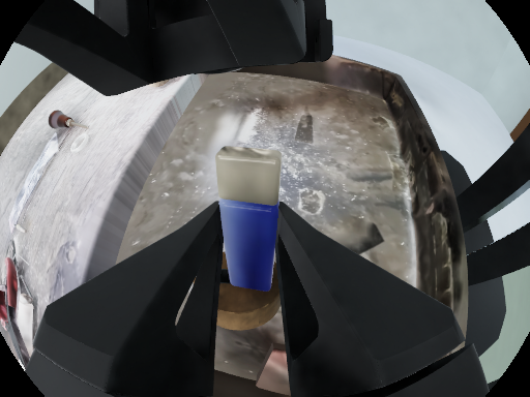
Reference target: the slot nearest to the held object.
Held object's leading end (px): (251, 283)
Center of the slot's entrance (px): (238, 276)
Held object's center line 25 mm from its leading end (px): (251, 256)
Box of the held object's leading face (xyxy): [231, 273, 271, 292]
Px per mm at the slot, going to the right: 1.6
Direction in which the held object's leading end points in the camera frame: [-0.05, 0.83, 0.55]
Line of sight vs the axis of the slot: 45°
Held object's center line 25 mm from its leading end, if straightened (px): (250, 250)
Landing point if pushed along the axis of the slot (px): (251, 284)

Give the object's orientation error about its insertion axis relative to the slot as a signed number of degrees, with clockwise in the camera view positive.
11°

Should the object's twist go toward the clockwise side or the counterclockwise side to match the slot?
counterclockwise

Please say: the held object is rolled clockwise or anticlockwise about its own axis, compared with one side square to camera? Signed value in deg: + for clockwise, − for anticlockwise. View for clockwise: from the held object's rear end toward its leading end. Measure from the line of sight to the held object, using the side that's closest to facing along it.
+12

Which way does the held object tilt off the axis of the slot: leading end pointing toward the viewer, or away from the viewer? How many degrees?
Away, 10°

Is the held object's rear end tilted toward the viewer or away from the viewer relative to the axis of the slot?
Toward

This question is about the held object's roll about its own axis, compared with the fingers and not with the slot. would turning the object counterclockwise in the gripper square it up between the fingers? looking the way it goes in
yes

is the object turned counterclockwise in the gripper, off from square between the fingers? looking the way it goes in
no

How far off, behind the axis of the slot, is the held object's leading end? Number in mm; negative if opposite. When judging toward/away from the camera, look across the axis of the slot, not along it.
-7

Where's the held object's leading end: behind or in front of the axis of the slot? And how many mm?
In front, 7 mm
